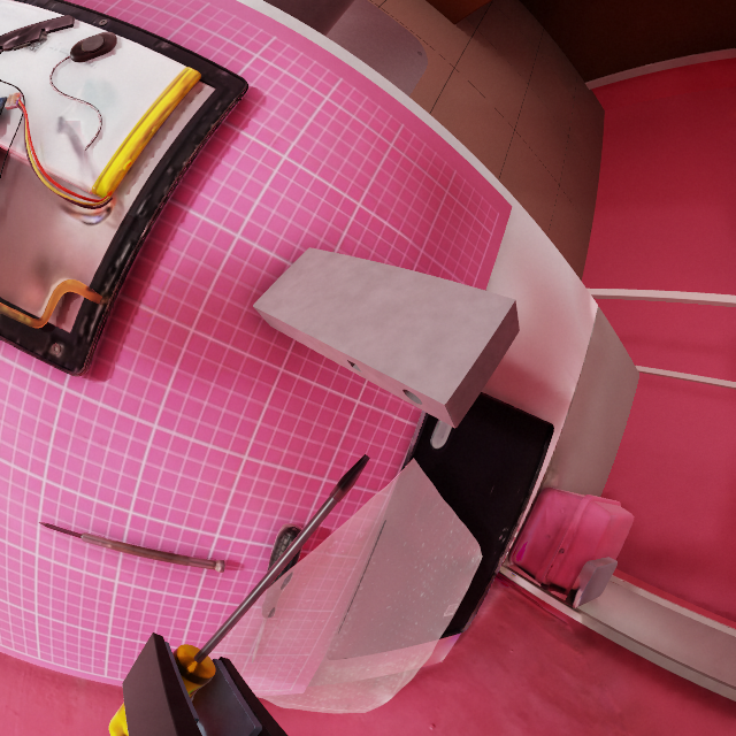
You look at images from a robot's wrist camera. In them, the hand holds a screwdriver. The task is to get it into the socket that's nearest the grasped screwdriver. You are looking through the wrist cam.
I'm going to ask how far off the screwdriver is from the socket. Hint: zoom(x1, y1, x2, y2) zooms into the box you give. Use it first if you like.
zoom(250, 340, 450, 540)
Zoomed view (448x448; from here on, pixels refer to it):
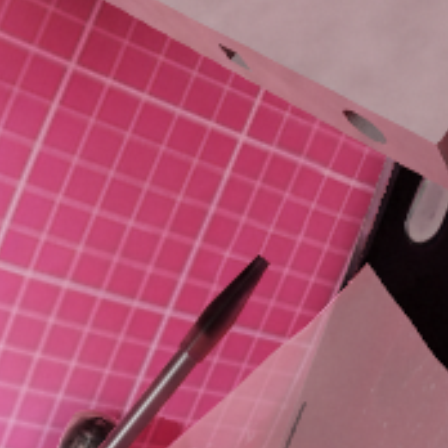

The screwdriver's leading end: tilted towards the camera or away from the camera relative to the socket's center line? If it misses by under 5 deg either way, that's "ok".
ok

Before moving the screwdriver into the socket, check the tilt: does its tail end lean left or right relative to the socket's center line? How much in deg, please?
1 deg right
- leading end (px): (264, 258)
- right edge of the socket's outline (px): (386, 143)
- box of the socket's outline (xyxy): [343, 109, 386, 143]
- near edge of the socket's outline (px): (369, 121)
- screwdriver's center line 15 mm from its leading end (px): (197, 344)
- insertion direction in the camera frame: [0.61, -0.75, 0.24]
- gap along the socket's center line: 22.7 mm
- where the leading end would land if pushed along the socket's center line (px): (362, 131)
